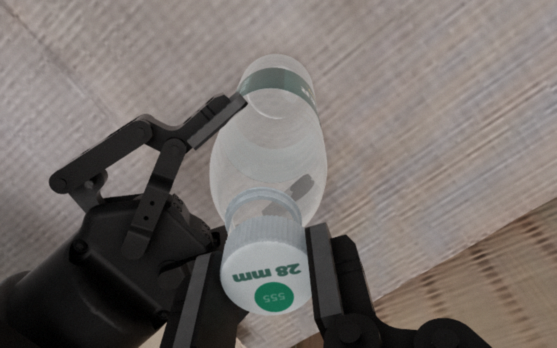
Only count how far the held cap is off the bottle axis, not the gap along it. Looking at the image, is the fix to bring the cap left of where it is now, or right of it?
The fix is to bring it left.
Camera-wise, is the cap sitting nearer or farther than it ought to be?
nearer
